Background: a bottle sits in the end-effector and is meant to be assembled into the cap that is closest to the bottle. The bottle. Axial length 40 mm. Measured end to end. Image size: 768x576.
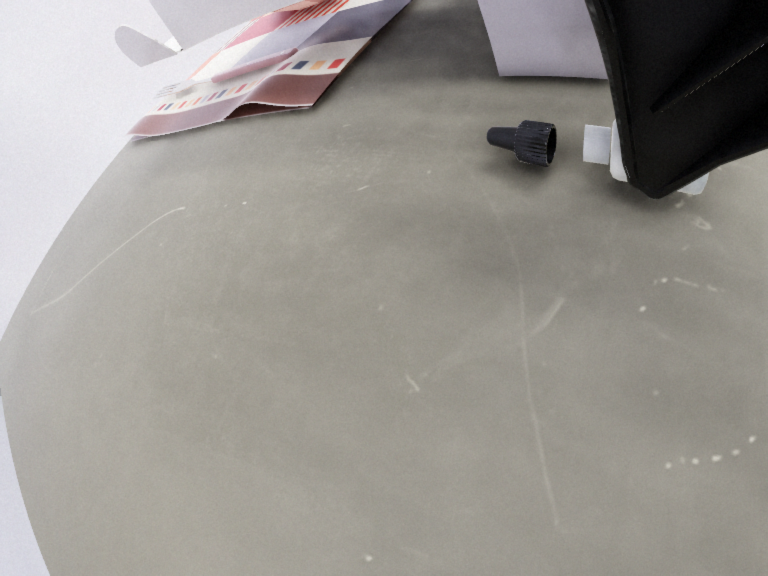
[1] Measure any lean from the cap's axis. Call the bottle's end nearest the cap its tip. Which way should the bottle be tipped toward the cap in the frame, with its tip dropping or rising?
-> rising
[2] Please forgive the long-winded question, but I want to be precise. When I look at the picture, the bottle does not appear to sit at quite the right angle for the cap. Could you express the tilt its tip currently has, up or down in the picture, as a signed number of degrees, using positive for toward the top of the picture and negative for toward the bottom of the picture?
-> -5°
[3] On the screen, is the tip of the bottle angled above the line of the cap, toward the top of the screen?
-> No
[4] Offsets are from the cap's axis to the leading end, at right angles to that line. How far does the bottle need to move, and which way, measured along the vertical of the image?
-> 3.1 mm toward the bottom
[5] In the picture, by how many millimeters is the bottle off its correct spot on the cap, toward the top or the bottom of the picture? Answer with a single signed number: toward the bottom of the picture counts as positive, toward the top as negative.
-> -3.1 mm
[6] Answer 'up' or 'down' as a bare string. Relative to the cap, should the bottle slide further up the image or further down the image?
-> down
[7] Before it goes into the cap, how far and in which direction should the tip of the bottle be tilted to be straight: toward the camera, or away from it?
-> 6° away from the camera
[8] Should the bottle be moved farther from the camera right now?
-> Yes
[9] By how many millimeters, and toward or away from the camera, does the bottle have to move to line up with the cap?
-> 7.0 mm away from the camera.
